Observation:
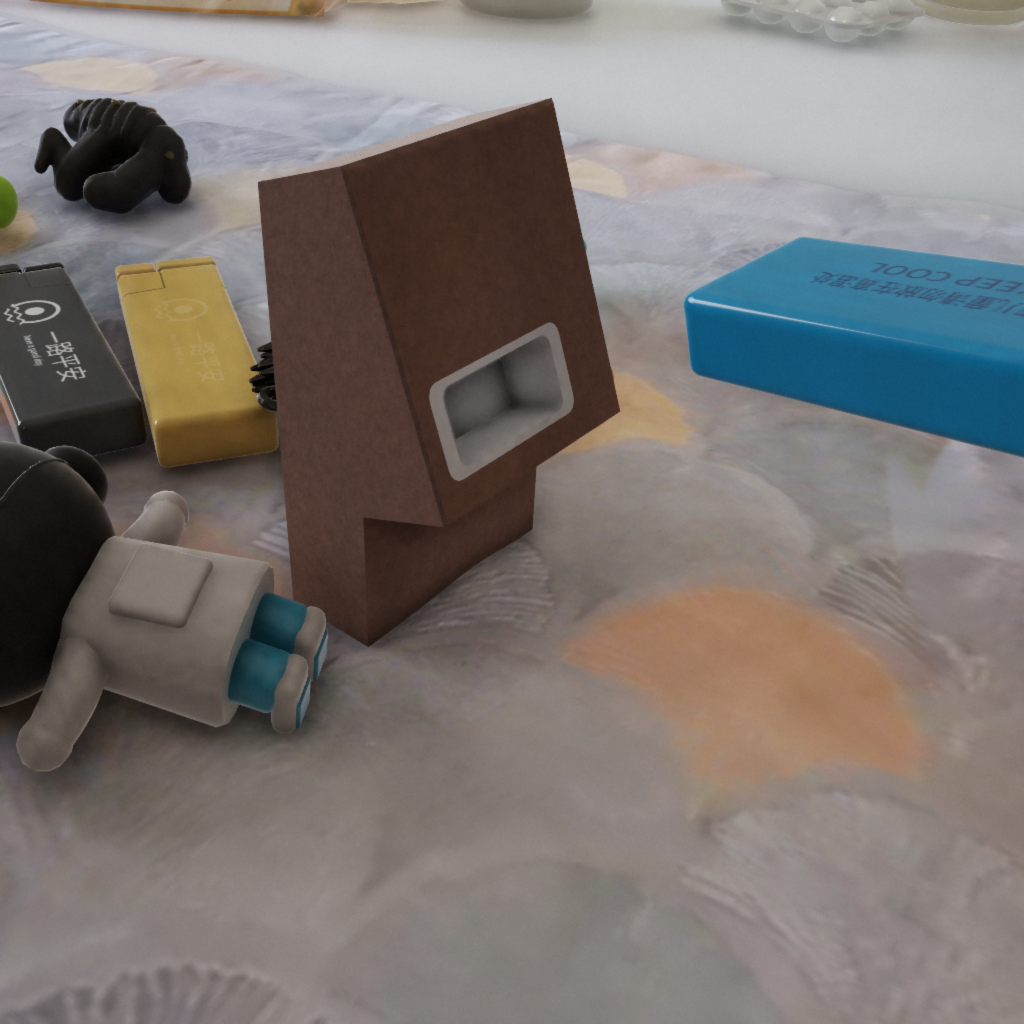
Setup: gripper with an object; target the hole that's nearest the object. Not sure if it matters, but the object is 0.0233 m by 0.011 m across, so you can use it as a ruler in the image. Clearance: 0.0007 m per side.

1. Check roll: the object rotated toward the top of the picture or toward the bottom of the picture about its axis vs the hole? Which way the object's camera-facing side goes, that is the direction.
Down

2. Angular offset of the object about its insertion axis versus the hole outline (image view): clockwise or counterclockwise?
counterclockwise

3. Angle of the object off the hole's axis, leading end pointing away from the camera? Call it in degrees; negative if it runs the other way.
7.3

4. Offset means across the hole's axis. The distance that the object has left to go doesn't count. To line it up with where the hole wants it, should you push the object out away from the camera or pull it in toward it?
Pull in

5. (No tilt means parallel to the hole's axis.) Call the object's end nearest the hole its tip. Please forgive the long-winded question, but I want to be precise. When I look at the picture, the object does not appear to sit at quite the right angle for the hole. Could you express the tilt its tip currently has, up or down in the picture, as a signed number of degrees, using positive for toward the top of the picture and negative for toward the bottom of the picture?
+10.9°

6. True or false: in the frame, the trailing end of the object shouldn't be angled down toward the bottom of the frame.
True

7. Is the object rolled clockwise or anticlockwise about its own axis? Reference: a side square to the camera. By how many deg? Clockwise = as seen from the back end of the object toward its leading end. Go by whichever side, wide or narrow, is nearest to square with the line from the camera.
Anticlockwise, 26.6°
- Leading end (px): (743, 303)
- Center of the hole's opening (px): (506, 398)
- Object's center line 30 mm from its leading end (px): (962, 344)
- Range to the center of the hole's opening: 17.3 cm
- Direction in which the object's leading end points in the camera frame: [-0.64, -0.28, 0.71]
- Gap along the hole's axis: 39.0 mm
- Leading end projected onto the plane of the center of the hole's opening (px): (513, 314)
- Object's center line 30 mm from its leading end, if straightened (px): (985, 291)
